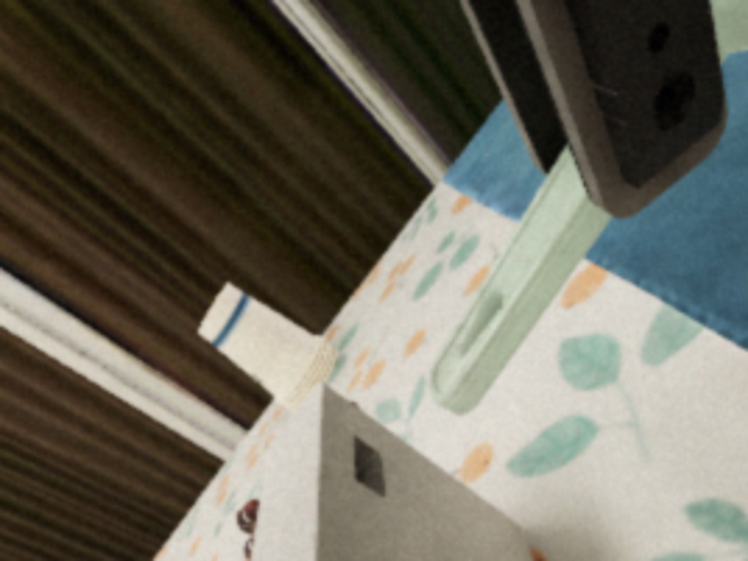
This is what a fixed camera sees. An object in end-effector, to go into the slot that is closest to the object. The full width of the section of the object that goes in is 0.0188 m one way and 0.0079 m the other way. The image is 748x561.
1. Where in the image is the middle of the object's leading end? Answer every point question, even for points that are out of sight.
(442, 401)
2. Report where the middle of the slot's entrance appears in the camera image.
(369, 465)
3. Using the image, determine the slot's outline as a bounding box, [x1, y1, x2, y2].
[353, 434, 386, 499]
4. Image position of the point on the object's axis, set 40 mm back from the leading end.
(550, 242)
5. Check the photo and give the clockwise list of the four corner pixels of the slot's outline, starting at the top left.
(353, 434), (381, 453), (386, 499), (355, 479)
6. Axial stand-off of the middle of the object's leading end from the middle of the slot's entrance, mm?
27.7 mm
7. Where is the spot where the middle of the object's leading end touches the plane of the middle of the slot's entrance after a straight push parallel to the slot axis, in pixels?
(369, 474)
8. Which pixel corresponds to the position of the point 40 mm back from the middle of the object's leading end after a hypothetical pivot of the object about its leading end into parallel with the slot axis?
(575, 267)
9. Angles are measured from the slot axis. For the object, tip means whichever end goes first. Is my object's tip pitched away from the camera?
Yes.
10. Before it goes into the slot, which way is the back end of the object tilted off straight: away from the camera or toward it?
The back end is tilted 5.3° toward the camera.
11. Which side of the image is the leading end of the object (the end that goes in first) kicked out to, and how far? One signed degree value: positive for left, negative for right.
-10.0°
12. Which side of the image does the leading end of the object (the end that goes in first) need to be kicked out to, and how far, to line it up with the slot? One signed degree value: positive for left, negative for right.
10.0°
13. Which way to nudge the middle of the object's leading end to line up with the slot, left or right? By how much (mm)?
left, 1.8 mm
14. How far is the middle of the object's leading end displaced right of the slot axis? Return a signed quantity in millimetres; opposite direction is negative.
1.8
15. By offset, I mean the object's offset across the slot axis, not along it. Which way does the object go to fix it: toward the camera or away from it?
Away from the camera, 3.7 mm.
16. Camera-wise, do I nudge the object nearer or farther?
farther
